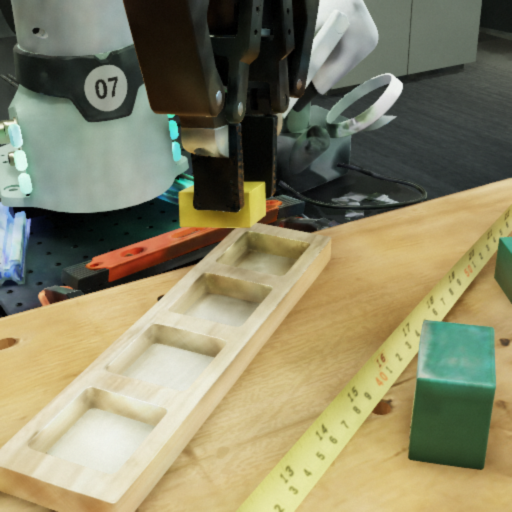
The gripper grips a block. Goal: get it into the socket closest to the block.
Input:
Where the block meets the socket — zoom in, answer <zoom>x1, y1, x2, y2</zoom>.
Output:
<zoom>150, 160, 330, 340</zoom>
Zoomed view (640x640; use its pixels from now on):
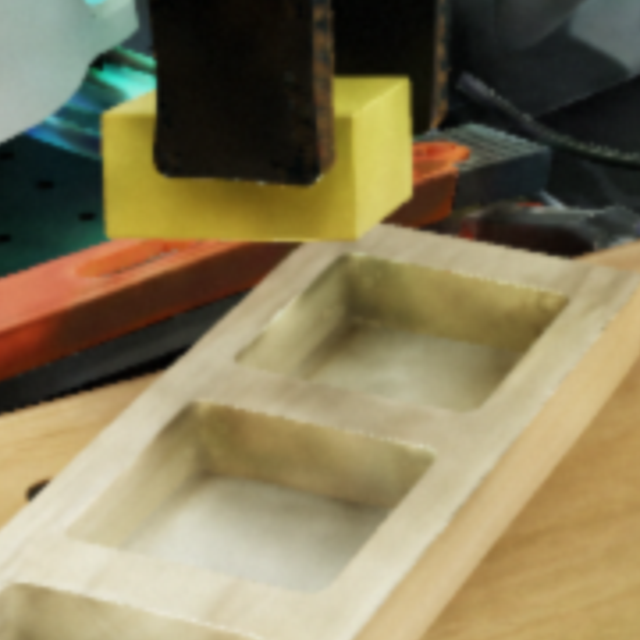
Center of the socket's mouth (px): (253,492)
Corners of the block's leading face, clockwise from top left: (104,240), (177,196), (414,197), (357,242)
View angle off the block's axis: 79 degrees
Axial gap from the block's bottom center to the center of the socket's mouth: 40 mm
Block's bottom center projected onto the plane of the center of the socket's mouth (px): (275,488)

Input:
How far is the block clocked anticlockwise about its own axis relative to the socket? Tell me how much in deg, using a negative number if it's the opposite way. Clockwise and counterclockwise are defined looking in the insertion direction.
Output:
+10

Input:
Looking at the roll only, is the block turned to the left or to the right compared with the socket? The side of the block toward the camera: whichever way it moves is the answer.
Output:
Right

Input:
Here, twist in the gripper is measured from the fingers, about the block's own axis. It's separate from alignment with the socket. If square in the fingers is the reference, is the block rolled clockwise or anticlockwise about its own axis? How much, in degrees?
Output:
Anticlockwise, 10 degrees

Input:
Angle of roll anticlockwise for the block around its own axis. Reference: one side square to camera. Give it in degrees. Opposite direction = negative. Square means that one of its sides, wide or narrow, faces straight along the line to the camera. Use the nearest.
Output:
-18

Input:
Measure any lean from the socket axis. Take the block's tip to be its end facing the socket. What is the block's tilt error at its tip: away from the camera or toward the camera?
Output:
The tip is off by 14° toward the camera.

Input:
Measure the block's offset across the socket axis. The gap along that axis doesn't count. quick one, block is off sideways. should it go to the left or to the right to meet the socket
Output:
to the left
